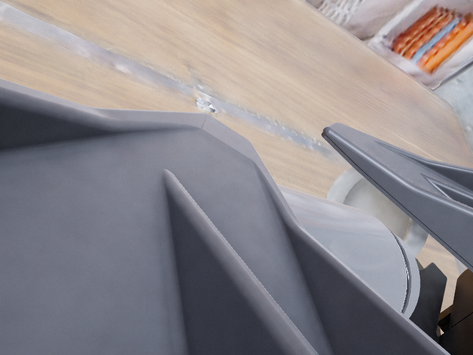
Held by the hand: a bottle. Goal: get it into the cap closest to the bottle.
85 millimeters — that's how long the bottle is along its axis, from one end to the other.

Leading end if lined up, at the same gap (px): (326, 206)
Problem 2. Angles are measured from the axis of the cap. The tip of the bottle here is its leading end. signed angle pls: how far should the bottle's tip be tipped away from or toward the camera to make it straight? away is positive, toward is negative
-7°
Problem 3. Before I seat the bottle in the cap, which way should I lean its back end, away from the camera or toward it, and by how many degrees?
Away from the camera, by 7 degrees.
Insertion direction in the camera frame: [0.73, 0.18, 0.66]
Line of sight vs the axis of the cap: 34 deg
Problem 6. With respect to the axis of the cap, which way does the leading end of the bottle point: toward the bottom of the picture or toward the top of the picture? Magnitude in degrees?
1 deg down
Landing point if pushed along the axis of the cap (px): (403, 283)
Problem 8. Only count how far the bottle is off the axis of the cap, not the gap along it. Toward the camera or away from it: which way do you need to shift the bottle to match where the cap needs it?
Away
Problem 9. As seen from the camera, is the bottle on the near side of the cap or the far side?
near
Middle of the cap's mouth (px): (363, 215)
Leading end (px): (365, 280)
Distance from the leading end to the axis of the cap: 25.7 mm
